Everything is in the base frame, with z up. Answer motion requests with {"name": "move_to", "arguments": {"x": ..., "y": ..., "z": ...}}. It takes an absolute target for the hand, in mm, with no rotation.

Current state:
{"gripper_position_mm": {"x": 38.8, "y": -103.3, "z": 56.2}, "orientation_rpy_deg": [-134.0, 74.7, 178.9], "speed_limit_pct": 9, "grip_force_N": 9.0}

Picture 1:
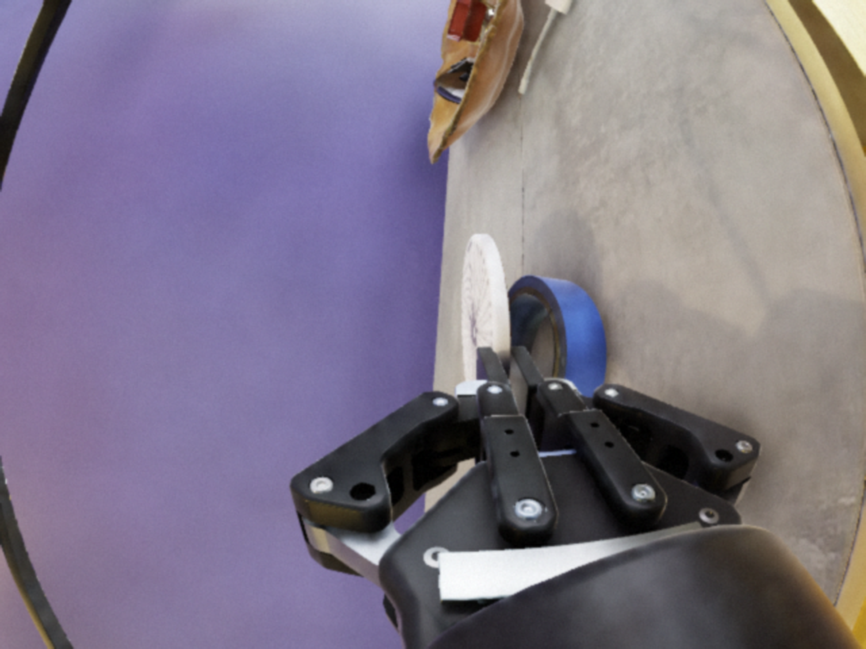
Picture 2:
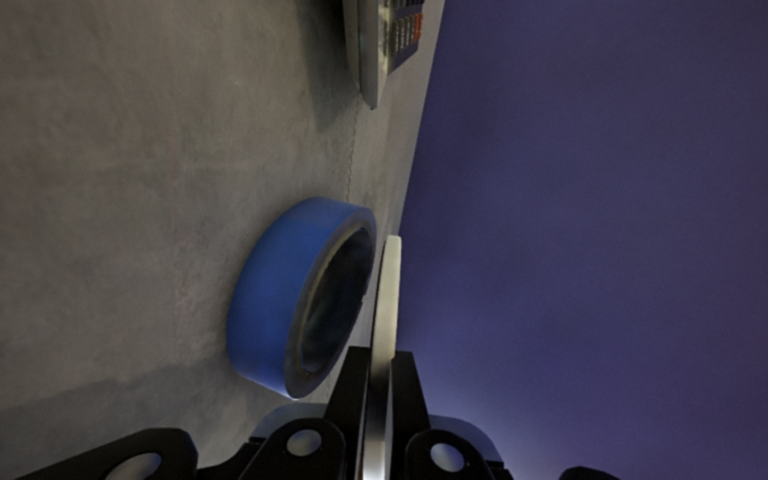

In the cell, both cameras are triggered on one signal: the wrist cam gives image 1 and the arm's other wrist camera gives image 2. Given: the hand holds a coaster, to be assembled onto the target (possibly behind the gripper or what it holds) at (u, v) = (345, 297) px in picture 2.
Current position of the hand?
{"x": 38.8, "y": -103.3, "z": 56.2}
